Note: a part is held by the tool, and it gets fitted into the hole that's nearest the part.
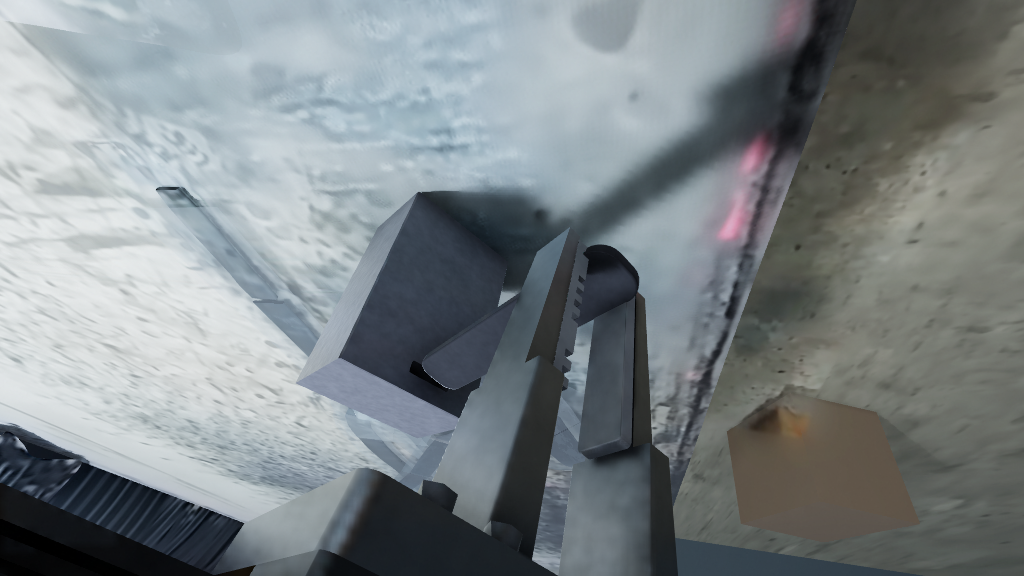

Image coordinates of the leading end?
[435, 375]
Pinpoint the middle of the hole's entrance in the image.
[430, 376]
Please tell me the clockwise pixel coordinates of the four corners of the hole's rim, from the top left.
[413, 359], [450, 380], [447, 392], [408, 371]
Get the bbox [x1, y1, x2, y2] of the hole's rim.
[408, 359, 450, 392]
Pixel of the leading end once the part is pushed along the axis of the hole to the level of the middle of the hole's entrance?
[430, 377]
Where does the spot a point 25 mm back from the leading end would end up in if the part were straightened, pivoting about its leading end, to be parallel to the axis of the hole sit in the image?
[479, 358]
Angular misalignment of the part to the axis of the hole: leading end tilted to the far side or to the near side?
far side
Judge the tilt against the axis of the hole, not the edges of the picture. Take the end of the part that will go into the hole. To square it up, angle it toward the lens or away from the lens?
Toward the lens
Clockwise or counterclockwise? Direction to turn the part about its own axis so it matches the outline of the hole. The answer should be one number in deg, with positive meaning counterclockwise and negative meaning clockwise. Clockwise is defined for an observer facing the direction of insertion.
+14
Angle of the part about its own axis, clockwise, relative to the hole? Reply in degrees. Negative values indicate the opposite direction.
+14
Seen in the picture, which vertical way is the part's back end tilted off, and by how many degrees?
Up, 5°
